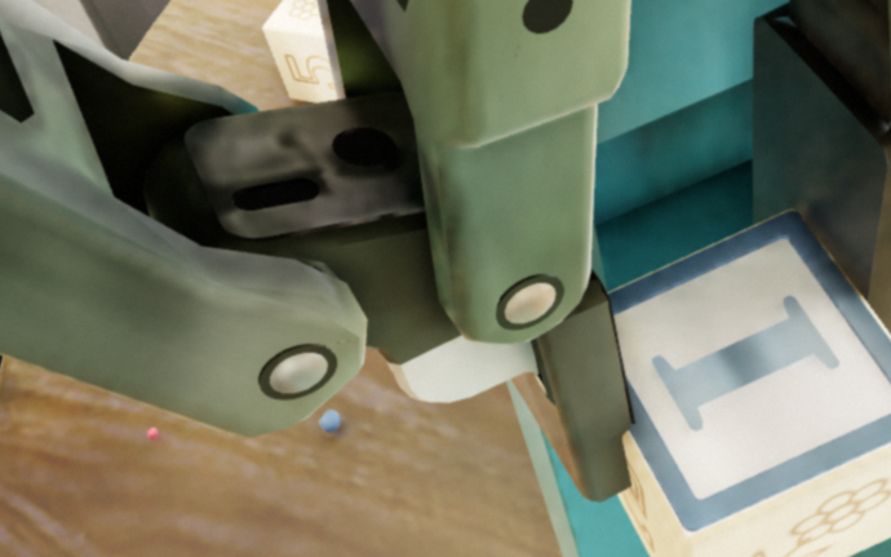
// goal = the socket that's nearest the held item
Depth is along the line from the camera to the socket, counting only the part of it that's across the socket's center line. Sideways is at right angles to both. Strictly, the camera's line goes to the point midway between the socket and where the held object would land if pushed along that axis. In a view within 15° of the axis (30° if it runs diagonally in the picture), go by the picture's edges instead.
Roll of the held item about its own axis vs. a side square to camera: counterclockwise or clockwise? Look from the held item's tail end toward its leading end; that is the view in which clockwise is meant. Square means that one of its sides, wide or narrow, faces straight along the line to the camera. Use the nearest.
Clockwise

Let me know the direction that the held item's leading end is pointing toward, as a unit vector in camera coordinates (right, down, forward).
[-0.36, -0.79, 0.49]

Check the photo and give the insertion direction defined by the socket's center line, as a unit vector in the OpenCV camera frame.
[-0.30, -0.72, 0.63]

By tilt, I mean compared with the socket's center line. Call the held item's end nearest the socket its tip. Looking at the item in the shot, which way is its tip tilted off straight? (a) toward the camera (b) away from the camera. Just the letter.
a

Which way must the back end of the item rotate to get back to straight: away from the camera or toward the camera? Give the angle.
Toward the camera, 9°

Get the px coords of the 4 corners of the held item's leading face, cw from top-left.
[552, 304], [797, 198], [783, 339], [580, 427]

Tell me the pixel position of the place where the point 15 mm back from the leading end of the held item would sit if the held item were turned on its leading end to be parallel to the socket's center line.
[735, 418]

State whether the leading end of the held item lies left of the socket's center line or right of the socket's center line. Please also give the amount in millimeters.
11 mm left

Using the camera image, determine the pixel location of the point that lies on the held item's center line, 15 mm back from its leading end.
[738, 428]

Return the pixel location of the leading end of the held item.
[679, 323]

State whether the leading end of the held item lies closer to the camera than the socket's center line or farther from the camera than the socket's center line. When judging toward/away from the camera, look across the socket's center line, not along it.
Farther

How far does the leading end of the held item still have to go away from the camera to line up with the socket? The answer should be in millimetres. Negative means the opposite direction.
-1

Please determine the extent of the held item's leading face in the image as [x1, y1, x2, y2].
[552, 198, 797, 427]

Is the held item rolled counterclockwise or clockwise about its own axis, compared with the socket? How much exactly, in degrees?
1° counterclockwise

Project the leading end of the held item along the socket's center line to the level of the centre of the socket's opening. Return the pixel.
[635, 249]

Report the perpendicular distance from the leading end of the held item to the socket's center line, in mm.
11
